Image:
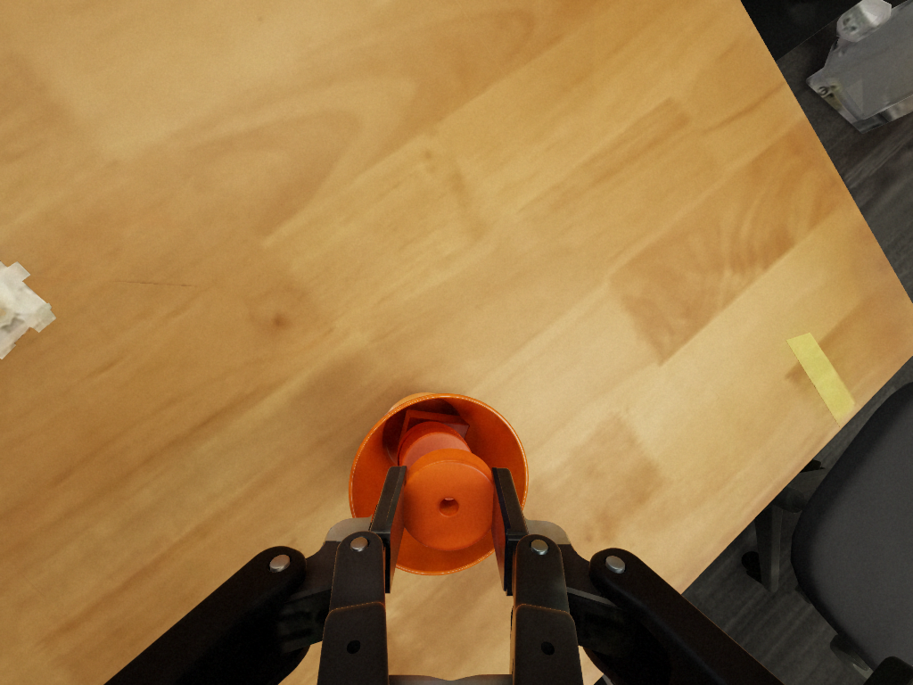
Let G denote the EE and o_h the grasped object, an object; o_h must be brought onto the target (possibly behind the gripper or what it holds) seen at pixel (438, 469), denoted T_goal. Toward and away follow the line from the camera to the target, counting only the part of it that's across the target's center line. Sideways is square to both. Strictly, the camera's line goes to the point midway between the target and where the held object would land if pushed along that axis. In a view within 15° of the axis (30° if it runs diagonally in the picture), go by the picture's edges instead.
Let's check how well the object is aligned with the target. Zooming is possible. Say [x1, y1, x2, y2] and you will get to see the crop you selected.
[340, 370, 550, 580]
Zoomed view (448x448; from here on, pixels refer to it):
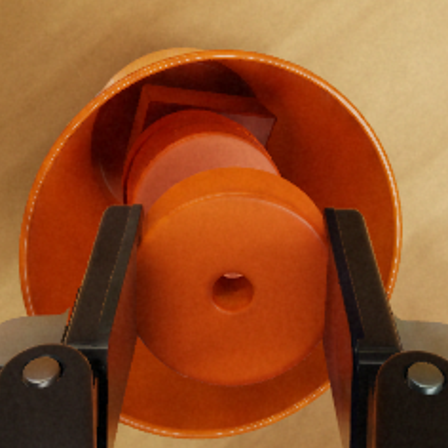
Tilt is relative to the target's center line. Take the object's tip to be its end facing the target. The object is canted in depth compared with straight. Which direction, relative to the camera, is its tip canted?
Toward the camera
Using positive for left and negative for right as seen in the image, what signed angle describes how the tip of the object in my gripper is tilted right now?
-12°
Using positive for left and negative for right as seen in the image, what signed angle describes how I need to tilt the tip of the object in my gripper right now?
12°
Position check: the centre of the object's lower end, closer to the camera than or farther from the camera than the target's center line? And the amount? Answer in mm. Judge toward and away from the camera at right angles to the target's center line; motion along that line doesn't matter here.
closer, 3.6 mm
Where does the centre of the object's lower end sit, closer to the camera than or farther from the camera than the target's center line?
closer
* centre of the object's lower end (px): (233, 258)
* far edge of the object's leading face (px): (269, 342)
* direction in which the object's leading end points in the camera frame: [-0.02, -0.18, 0.98]
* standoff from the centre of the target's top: 34.4 mm
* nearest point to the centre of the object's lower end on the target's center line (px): (236, 278)
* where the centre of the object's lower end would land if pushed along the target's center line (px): (208, 197)
